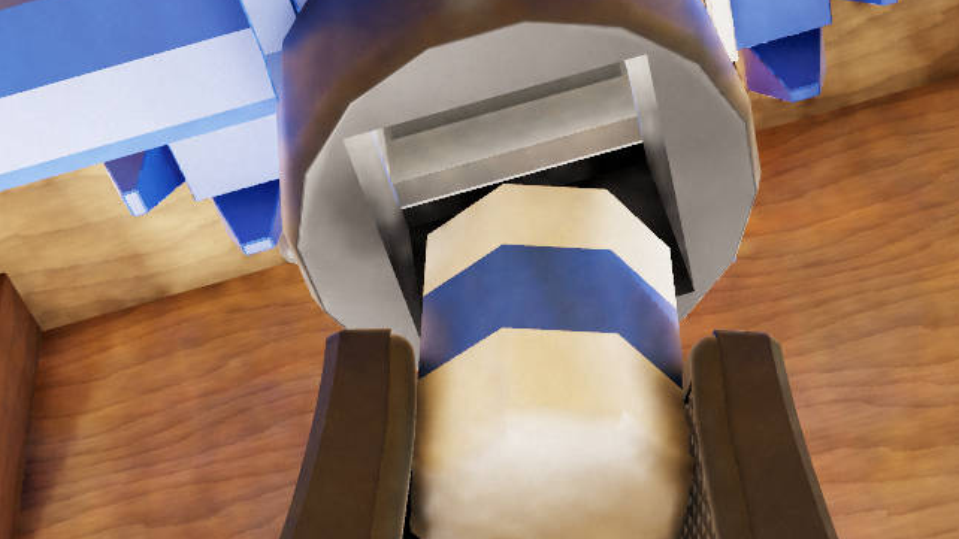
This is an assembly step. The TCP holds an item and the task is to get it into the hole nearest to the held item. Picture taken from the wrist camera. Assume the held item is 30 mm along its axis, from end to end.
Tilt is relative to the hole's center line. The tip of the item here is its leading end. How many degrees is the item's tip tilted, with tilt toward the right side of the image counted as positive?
9°
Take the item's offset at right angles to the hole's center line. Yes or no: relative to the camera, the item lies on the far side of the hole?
Yes
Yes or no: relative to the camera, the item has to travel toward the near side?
Yes
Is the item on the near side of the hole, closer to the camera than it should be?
No
